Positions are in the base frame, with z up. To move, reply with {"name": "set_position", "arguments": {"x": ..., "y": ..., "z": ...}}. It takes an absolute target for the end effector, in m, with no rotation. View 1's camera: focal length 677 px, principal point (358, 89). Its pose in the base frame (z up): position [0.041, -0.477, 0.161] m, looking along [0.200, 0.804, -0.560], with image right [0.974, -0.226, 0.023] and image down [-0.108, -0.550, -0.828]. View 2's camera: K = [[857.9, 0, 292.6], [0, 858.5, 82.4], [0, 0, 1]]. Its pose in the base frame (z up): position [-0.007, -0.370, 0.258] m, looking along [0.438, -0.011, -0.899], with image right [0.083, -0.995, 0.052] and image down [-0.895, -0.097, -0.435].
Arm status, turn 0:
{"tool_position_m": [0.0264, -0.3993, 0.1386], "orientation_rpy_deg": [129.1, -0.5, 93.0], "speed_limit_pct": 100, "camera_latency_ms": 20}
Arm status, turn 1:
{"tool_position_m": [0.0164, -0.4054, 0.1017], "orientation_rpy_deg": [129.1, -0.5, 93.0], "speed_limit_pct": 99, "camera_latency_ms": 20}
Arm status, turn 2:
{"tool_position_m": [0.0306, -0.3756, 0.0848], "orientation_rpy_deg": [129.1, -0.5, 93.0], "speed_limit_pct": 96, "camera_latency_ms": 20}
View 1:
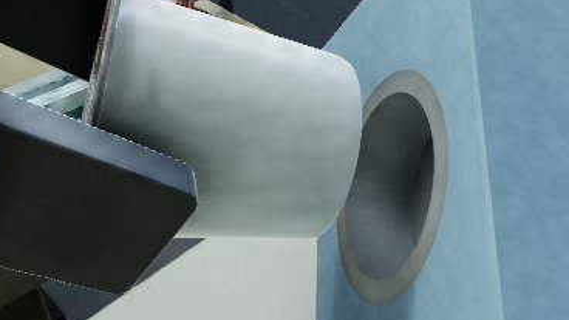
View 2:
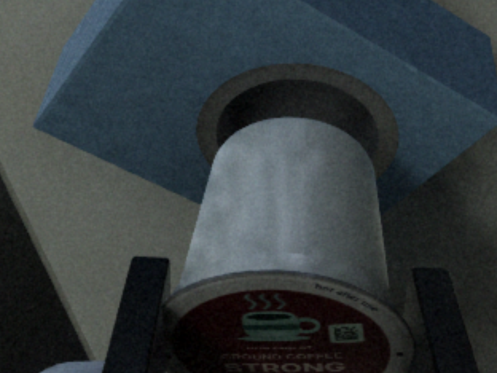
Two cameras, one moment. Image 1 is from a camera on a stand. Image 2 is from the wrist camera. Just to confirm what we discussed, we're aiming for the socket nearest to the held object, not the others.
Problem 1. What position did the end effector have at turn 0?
[0.0264, -0.3993, 0.1386]
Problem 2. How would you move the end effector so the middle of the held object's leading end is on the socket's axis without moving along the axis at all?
{"name": "set_position", "arguments": {"x": 0.0283, "y": -0.3760, "z": 0.0788}}
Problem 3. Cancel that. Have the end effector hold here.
{"name": "set_position", "arguments": {"x": 0.0306, "y": -0.3756, "z": 0.0848}}
